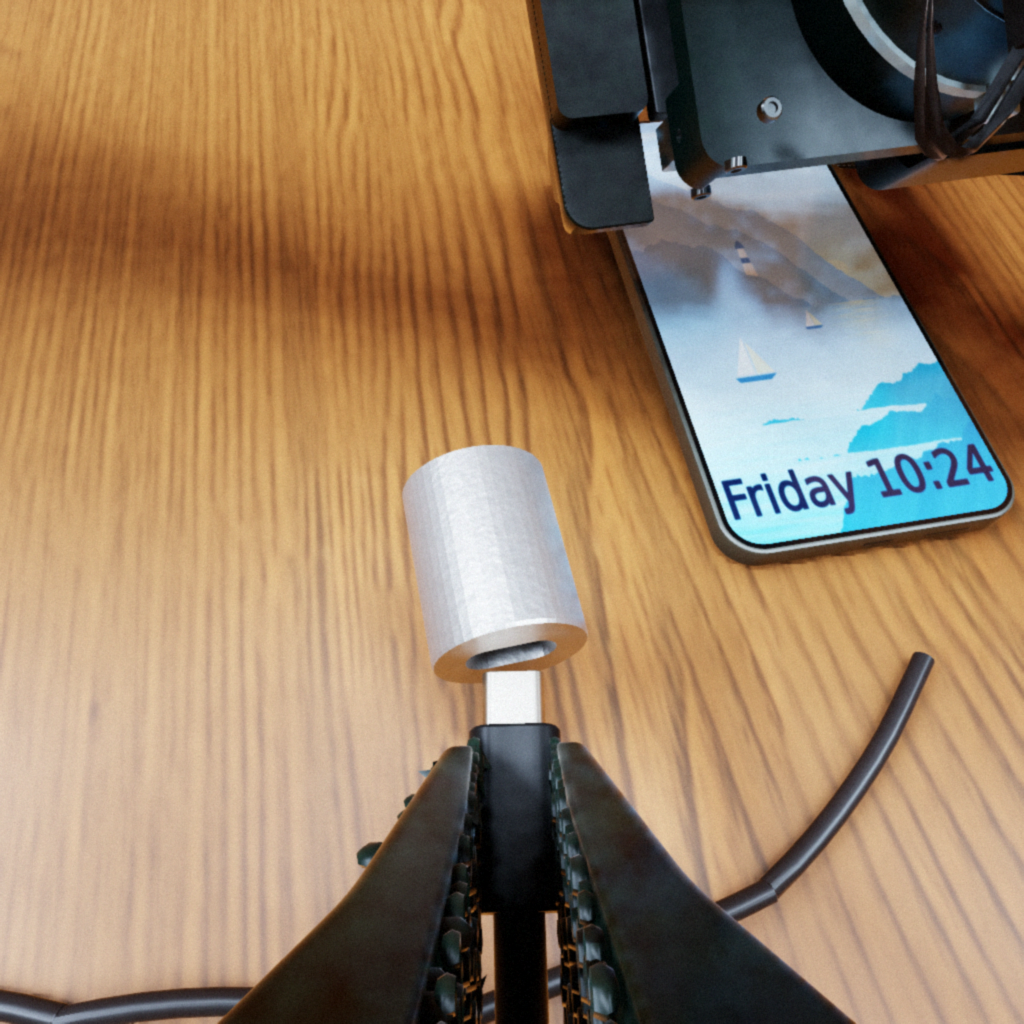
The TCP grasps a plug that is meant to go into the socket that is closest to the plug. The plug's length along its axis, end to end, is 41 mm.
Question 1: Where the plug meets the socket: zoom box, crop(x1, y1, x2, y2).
crop(280, 400, 850, 970)
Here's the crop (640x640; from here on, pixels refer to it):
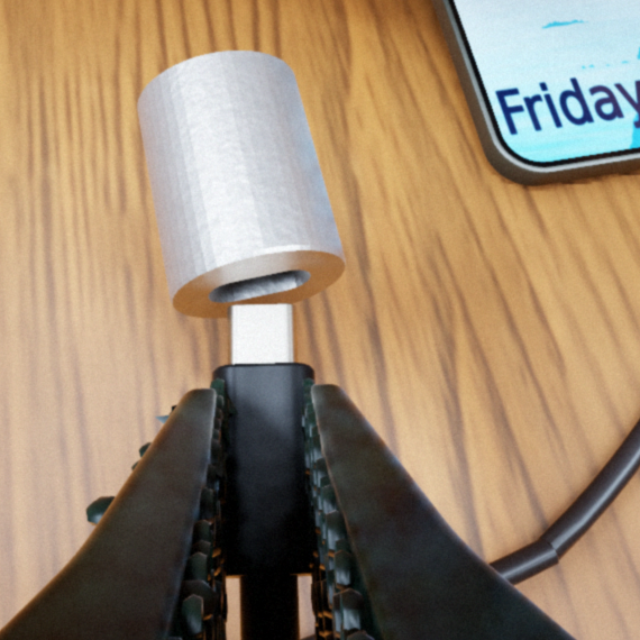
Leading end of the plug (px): (261,307)
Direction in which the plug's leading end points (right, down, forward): [-0.03, -0.87, 0.49]
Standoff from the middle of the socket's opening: 3 mm
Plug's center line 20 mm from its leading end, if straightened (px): (299,480)
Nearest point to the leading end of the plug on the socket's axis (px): (264,306)
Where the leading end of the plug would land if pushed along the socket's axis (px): (257,287)
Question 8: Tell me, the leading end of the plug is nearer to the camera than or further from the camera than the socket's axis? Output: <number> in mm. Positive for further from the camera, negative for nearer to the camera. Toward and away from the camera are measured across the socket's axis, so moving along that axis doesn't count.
0
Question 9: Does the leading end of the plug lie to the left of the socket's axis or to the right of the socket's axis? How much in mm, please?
0 mm
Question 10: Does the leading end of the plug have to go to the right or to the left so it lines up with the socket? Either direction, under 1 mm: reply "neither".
neither
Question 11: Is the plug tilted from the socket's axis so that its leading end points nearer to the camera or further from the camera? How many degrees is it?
1° further
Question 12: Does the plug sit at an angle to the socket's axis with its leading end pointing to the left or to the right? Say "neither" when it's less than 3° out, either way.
Right
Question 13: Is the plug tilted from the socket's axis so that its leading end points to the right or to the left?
Right
